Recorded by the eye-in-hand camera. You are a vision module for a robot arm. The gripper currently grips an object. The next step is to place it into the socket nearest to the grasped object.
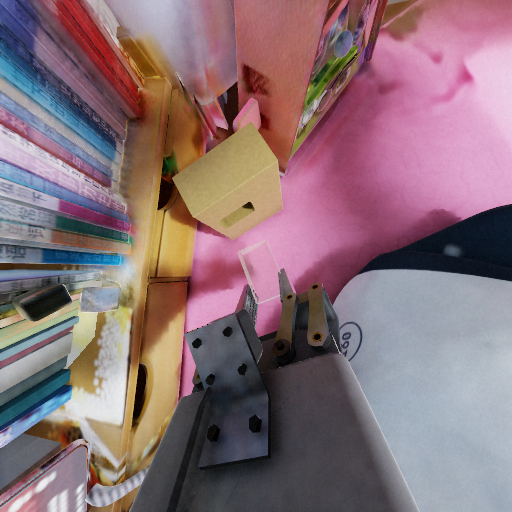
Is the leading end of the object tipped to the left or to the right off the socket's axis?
Right

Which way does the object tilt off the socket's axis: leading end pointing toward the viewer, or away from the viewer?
Away

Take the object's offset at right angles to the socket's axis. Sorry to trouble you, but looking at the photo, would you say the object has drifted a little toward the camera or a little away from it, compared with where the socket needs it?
away

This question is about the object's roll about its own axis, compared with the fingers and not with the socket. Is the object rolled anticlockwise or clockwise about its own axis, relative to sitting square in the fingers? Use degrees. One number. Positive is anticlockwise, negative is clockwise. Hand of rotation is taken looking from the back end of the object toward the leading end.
-8.4

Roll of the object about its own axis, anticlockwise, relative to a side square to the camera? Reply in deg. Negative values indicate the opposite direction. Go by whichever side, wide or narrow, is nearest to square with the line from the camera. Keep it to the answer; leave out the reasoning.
5.4

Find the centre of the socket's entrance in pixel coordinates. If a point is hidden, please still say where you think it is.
(237, 216)

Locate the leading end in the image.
(252, 247)

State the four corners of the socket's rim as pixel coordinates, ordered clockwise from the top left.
(216, 222), (250, 200), (255, 210), (226, 229)

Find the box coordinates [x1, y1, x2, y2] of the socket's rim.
[216, 200, 255, 229]

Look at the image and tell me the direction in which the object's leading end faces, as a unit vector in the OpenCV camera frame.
[-0.36, -0.89, 0.27]

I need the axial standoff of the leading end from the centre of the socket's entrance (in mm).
34 mm

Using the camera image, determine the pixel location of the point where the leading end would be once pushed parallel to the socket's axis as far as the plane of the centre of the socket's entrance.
(239, 223)
